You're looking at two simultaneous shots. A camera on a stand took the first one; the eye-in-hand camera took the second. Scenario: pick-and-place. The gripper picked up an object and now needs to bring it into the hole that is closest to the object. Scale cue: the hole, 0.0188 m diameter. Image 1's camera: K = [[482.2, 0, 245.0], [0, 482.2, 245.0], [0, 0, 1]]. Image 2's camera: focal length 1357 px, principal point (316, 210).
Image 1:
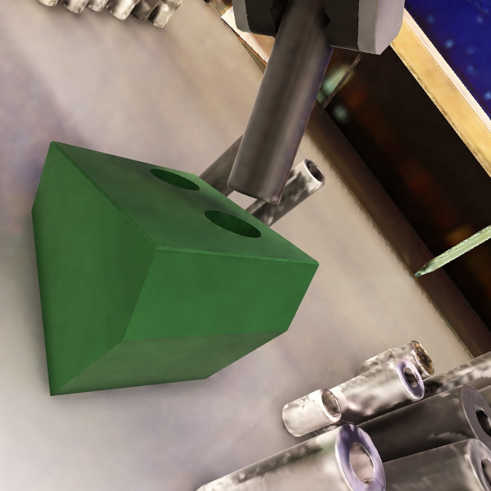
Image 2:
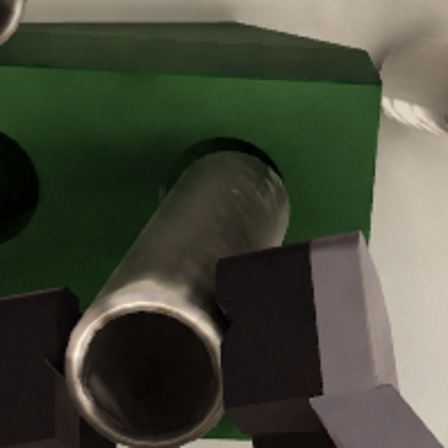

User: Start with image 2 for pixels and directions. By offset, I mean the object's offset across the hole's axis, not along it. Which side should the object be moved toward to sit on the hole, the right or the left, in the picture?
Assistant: left
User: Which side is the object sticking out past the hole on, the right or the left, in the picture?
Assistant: right
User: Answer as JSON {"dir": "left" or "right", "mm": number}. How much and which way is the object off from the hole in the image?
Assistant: {"dir": "right", "mm": 1.2}
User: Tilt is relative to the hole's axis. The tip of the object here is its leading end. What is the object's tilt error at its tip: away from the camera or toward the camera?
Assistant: The tip is off by 3° away from the camera.
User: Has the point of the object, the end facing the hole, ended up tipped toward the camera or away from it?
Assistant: Away from it
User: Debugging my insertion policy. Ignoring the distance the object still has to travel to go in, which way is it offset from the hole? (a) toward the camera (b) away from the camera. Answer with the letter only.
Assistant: a
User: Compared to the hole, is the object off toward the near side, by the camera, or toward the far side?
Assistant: Toward the near side, 1.9 mm.
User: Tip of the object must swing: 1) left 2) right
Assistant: 1
